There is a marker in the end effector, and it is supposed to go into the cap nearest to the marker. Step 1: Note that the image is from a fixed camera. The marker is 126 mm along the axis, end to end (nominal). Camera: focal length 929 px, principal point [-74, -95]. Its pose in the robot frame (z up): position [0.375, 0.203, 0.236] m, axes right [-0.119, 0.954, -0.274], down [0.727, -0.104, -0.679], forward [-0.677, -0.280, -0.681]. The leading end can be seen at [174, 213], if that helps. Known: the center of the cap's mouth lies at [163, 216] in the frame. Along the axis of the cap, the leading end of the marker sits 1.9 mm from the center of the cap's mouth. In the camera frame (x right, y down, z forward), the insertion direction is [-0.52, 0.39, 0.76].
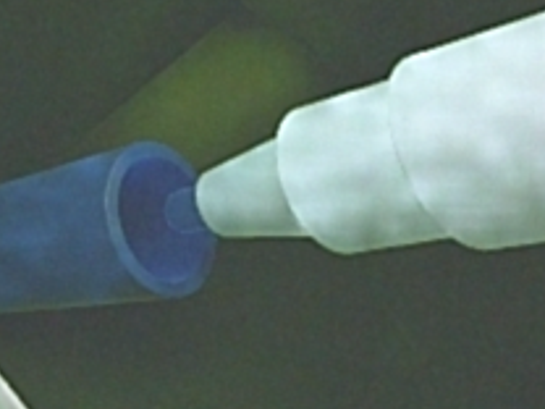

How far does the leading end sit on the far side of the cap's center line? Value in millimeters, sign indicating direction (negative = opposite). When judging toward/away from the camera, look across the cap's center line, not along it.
0

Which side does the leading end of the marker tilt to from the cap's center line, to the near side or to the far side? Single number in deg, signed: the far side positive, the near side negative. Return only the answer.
0

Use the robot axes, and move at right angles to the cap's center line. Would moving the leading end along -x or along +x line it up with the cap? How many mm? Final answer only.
0 mm

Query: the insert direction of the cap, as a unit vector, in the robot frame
[-0.16, -0.75, -0.64]

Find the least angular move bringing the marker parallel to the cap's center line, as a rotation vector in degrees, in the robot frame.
[-1, 1, -1]

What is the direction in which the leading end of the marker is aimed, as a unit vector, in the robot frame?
[-0.15, -0.74, -0.65]

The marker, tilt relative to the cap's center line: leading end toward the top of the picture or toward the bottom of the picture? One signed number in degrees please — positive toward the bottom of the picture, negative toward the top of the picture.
1

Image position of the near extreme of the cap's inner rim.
[119, 225]

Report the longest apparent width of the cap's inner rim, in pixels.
130

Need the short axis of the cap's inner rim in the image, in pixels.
85

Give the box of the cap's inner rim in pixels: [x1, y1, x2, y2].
[117, 155, 206, 281]

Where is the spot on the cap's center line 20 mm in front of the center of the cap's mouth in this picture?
[333, 184]

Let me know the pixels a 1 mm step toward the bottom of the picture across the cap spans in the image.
10.6

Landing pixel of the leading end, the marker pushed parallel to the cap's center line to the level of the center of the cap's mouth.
[160, 216]

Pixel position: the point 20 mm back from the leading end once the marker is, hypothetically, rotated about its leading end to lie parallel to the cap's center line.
[350, 179]
